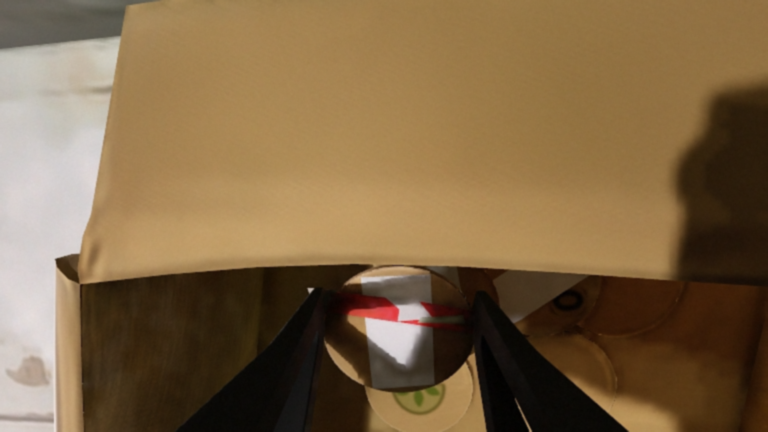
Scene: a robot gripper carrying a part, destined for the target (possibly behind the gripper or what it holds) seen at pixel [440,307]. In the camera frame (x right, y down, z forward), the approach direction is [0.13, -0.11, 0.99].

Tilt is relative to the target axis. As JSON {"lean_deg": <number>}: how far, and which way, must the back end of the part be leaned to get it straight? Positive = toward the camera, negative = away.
{"lean_deg": 13}
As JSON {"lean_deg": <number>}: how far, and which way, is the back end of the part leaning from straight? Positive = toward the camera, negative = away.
{"lean_deg": -13}
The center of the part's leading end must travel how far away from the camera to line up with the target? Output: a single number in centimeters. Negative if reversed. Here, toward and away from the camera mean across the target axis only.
+0.54
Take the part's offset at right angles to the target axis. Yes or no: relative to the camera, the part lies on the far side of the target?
No
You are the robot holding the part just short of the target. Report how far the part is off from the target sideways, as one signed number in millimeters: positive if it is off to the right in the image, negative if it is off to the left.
-16.7 mm
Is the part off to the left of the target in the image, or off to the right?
It's off to the left.
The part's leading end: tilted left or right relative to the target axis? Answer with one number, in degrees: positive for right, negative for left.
-6
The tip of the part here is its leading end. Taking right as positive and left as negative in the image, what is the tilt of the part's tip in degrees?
-6°
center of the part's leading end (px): (398, 331)
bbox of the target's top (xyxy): [382, 250, 500, 362]
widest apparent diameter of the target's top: 118 px
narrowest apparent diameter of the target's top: 111 px
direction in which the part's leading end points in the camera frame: [0.03, -0.34, 0.94]
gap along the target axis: 4.11 cm
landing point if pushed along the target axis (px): (405, 294)
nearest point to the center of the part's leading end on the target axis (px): (443, 348)
